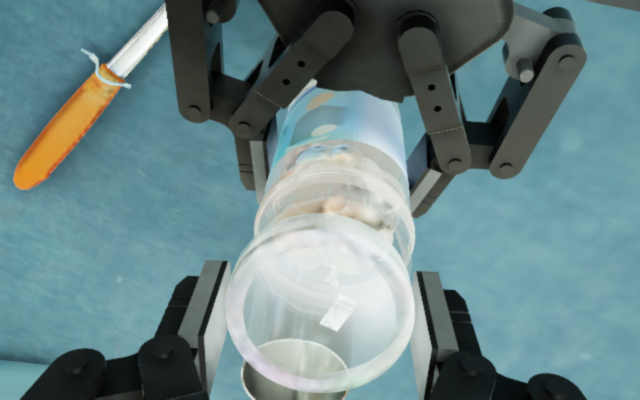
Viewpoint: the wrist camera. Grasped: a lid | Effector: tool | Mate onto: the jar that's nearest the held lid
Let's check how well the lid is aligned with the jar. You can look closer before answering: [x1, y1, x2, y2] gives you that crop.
[120, 100, 420, 400]
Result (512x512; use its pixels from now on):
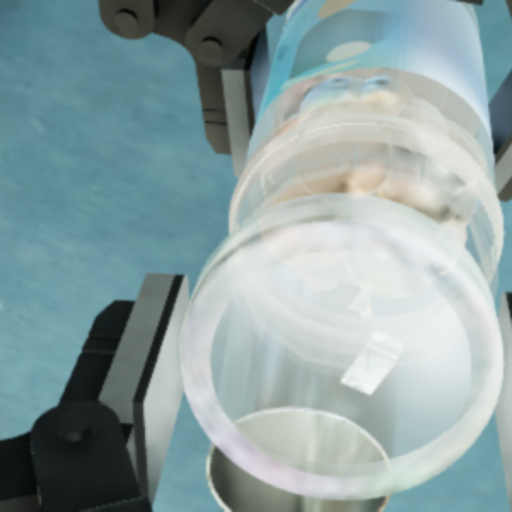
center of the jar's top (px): [357, 276]
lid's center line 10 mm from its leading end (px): [339, 365]

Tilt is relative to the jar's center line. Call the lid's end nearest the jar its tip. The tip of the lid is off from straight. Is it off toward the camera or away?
away
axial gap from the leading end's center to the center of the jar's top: 14.3 mm
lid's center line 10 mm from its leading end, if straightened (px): [338, 374]

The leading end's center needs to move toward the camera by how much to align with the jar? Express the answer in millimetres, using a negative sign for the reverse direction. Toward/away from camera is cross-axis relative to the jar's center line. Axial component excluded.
2.9

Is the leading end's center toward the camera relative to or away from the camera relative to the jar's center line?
away
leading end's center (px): [342, 336]

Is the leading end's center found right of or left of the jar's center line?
left
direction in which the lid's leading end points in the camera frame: [0.04, -0.36, 0.93]
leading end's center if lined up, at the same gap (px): [354, 324]
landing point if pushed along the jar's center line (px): [346, 287]
